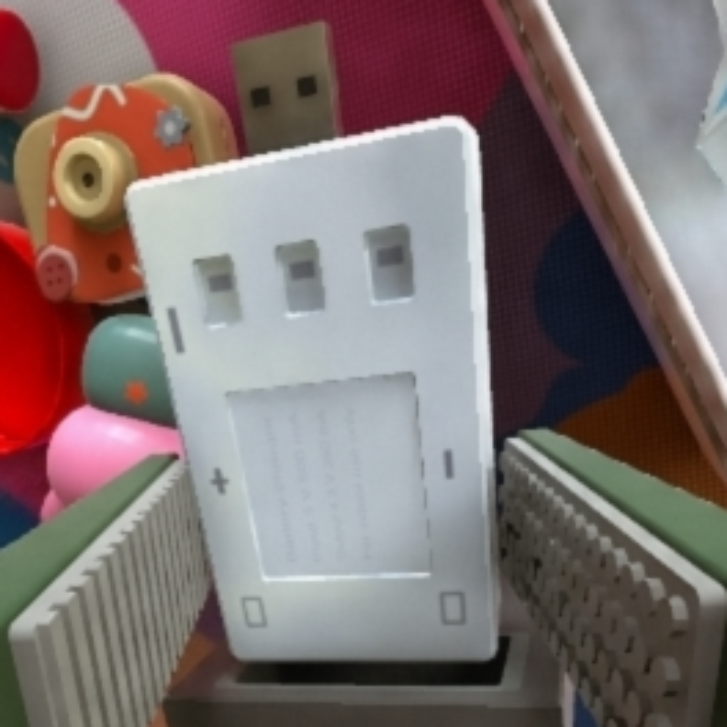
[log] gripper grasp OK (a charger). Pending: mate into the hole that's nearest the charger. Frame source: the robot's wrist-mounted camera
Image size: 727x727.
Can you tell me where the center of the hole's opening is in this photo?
(371, 659)

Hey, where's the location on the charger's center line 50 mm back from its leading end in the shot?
(325, 336)

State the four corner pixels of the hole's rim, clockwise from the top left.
(271, 638), (511, 635), (500, 686), (230, 684)

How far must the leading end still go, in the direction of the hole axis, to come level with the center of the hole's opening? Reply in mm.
3.9 mm

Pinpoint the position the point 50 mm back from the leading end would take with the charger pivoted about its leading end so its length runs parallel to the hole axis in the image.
(323, 333)

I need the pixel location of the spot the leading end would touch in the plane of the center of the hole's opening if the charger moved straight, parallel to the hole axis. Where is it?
(370, 655)

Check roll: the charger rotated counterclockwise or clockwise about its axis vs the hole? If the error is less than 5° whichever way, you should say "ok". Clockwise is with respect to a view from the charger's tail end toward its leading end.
ok

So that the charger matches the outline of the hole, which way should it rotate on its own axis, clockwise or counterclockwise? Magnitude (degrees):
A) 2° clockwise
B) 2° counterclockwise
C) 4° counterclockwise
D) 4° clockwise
D

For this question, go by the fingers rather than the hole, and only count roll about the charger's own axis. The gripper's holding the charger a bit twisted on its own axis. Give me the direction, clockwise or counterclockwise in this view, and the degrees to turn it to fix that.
Counterclockwise, 13°

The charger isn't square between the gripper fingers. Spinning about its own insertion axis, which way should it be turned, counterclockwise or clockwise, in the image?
counterclockwise

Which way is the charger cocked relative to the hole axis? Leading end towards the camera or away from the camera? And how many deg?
Away, 8°

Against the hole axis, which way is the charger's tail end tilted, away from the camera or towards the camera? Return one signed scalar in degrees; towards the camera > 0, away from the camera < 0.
8

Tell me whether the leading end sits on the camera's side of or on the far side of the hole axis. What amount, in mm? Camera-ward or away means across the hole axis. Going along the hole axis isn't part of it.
Far side, 1.7 mm

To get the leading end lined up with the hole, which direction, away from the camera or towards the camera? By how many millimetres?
Towards, 1.7 mm

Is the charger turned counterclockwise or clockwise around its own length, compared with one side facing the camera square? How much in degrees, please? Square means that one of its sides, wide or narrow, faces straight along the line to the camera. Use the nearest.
Clockwise, 14°
